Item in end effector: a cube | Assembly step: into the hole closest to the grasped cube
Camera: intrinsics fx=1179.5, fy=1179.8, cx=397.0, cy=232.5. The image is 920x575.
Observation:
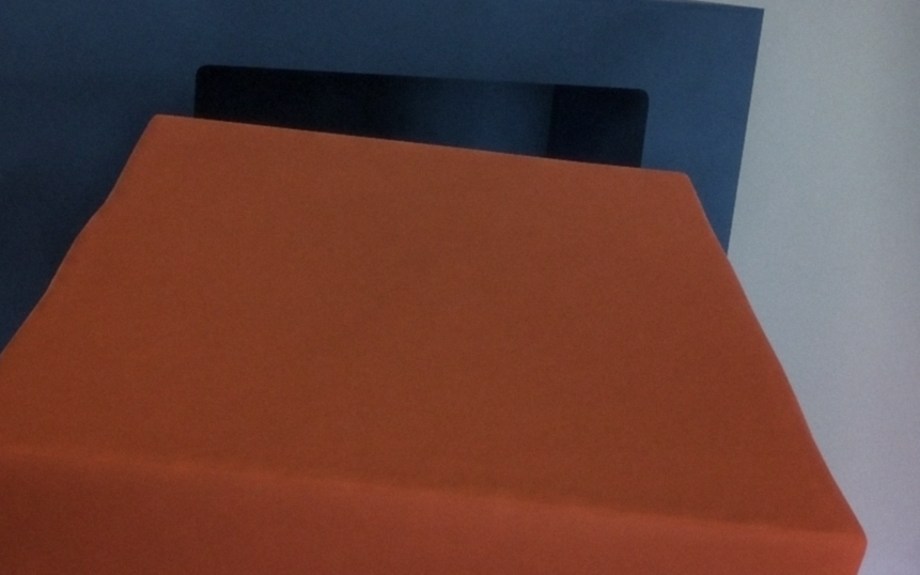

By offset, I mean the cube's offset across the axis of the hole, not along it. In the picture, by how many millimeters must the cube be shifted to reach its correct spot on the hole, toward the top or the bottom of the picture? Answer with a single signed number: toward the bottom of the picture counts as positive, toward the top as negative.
-2.7 mm
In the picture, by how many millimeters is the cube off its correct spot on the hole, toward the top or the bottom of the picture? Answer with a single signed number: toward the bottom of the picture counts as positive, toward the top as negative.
+2.7 mm
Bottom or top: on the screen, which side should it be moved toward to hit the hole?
top
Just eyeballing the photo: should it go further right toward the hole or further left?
It should go further right.
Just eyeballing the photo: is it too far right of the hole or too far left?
It's too far left.
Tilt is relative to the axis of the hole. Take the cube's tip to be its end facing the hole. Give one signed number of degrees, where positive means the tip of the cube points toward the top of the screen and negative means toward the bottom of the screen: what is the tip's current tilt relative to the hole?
12
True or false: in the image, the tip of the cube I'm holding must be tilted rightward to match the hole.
False
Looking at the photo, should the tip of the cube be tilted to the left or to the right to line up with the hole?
To the left.
